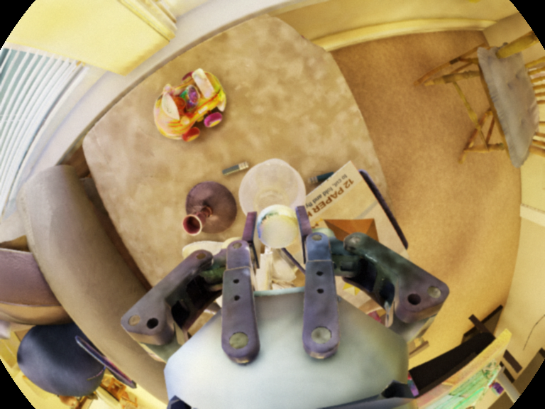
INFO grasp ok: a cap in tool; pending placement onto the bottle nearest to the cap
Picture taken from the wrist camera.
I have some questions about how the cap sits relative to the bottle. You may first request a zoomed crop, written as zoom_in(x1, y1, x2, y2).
zoom_in(230, 160, 330, 260)
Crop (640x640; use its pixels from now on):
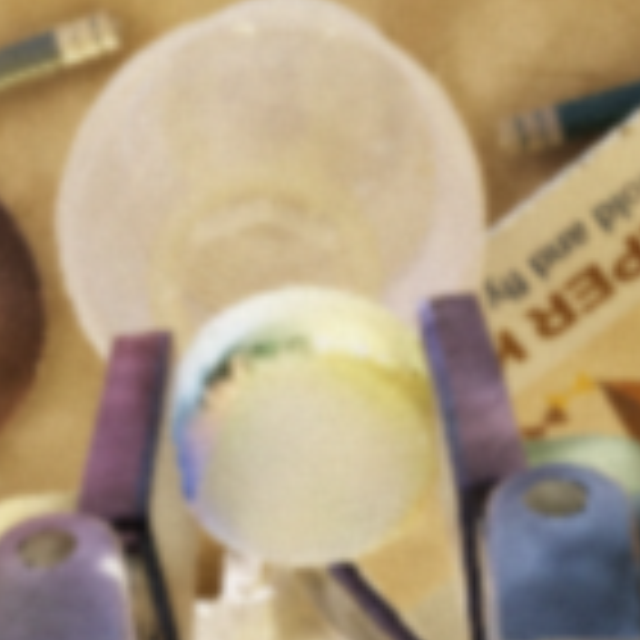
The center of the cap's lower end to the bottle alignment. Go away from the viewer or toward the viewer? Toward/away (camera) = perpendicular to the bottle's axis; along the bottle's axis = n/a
Toward
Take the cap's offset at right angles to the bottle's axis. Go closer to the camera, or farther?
Closer.
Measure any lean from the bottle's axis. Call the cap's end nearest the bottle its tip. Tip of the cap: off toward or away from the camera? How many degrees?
Toward, 12°
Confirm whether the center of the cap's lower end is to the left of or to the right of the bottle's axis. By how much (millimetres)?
5.7 mm right
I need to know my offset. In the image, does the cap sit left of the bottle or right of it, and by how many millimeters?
Right of it, 5.7 mm
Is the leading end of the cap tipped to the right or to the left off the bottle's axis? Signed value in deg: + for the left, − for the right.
2
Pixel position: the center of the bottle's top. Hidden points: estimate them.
x=261, y=306
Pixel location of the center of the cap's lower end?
x=305, y=406
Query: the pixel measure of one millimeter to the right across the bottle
8.4
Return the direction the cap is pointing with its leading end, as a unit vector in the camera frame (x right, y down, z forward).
[0.00, -0.45, 0.89]
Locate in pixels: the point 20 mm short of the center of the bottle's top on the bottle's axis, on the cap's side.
x=255, y=356
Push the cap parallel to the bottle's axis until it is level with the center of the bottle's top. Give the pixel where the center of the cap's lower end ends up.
x=305, y=360
